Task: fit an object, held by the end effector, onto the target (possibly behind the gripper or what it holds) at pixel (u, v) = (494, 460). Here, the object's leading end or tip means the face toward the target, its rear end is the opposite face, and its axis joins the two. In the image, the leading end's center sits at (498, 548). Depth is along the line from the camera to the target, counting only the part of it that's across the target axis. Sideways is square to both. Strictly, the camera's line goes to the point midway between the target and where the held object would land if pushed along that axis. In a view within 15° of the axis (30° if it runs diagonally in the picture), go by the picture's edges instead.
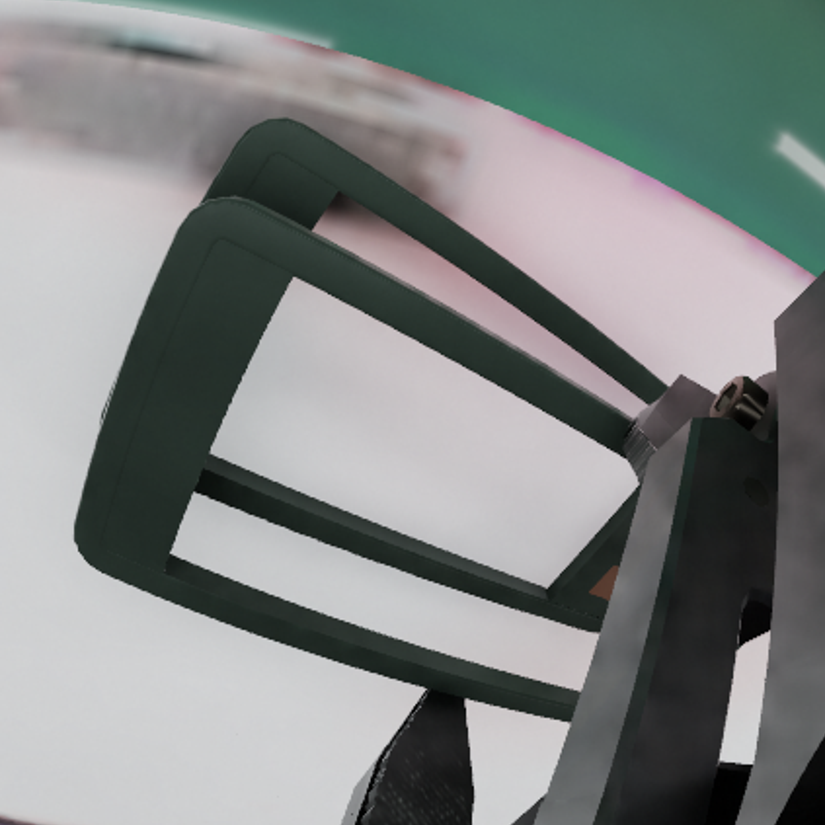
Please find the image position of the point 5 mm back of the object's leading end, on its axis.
(503, 561)
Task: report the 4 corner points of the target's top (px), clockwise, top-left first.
(265, 96), (765, 469), (606, 640), (86, 449)
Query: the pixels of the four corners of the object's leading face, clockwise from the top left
(211, 179), (808, 536), (644, 724), (76, 540)
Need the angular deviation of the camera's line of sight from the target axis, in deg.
38°
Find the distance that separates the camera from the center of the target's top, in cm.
13.8 cm
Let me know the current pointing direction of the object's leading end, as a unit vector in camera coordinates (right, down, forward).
[-0.23, -0.45, 0.86]
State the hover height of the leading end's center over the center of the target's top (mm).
19.6 mm
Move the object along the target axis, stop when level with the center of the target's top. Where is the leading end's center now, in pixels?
(472, 495)
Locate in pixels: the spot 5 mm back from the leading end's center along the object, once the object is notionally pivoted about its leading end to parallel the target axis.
(505, 563)
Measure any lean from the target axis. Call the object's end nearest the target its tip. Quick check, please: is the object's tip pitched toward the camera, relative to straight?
No
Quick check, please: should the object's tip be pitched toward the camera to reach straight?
Yes
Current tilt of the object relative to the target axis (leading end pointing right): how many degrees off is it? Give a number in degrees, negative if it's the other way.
2
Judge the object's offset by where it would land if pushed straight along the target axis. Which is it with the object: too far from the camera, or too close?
Too far from the camera, 6.2 mm.
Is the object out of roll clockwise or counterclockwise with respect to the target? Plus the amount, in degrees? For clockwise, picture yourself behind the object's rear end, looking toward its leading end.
counterclockwise, 3°
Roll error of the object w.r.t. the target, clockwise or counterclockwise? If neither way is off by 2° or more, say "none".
counterclockwise
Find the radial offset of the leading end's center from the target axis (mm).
10.5 mm
